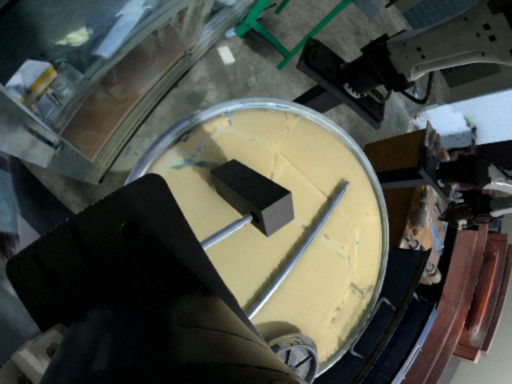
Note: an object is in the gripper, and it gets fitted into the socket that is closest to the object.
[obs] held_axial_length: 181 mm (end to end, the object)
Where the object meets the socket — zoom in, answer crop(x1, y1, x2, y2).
crop(190, 170, 290, 270)
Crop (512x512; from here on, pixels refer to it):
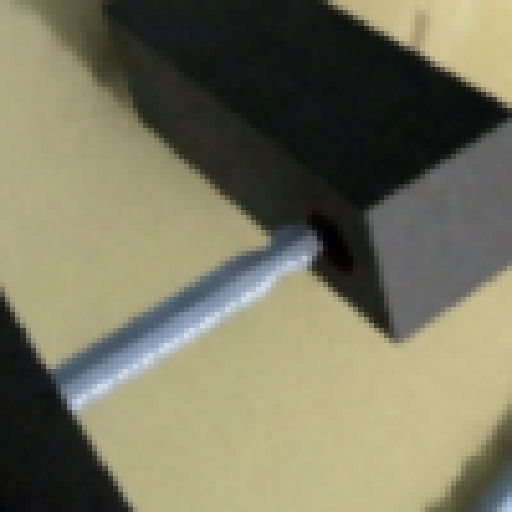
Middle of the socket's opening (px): (330, 242)
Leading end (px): (310, 237)
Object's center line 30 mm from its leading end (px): (142, 342)
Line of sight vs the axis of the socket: 71 degrees
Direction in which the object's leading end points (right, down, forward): [0.79, -0.47, 0.39]
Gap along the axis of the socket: 3.1 mm
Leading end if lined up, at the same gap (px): (314, 253)
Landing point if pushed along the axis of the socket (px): (327, 226)
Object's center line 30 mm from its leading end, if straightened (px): (142, 342)
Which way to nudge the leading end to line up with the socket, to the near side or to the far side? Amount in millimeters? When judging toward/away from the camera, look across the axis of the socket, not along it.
Unclear from this view: probably between 0.0 mm and 10.0 mm to the far side. A closer look or another angle would help.
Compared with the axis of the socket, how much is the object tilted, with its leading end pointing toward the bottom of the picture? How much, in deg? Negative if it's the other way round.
0
